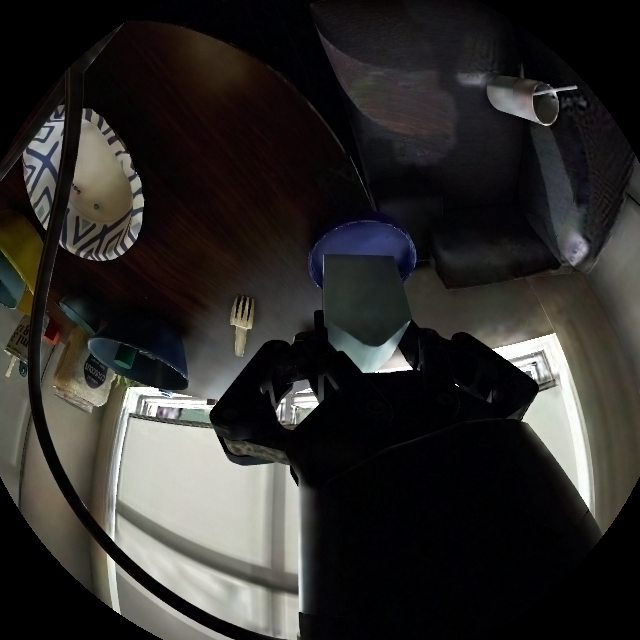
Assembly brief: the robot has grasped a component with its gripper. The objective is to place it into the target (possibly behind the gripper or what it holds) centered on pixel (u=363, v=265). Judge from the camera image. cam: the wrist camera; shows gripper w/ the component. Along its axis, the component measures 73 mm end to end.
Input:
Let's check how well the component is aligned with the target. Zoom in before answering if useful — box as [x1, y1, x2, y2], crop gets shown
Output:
[220, 140, 450, 370]
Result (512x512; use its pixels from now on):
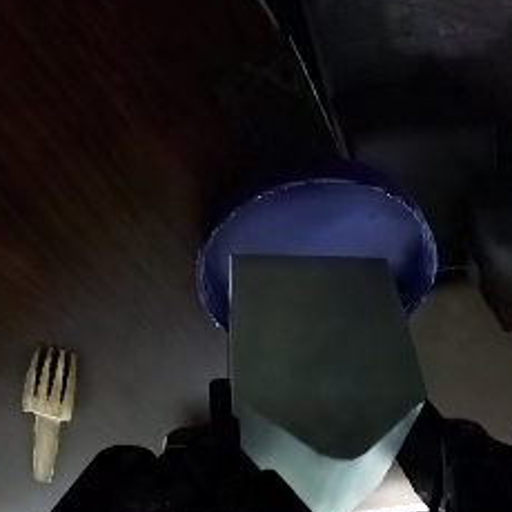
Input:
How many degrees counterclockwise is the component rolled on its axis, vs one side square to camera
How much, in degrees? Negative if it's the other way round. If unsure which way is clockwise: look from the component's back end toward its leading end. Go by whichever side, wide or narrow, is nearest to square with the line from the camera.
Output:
-13
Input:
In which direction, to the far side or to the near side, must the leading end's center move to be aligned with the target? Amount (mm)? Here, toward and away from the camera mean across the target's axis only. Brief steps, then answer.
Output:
Leading end at (301, 309), target at (318, 279)
Gap along the axis ≈ 21.7 mm
Pushed straight in, it lands at (295, 268)
Its miss has a component of 14.4 px to the near side
Scale that way ≈ 1.96 px/mm
Offset = 14.4 / 1.96 = 7.3 mm
Final answer: far side, 7.3 mm
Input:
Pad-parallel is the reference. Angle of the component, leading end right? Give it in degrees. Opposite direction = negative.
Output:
+1
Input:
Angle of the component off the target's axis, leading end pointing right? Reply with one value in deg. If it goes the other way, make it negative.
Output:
-1
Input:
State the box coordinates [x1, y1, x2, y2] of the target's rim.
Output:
[200, 179, 431, 355]
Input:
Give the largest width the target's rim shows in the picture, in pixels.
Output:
233 px
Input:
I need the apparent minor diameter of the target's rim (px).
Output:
174 px
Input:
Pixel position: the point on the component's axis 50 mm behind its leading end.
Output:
(318, 433)
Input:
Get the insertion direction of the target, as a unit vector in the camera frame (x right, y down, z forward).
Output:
[0.01, -0.82, 0.58]
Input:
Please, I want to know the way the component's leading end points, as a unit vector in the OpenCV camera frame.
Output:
[-0.02, -0.82, 0.57]
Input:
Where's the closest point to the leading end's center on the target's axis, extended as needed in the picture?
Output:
(325, 321)
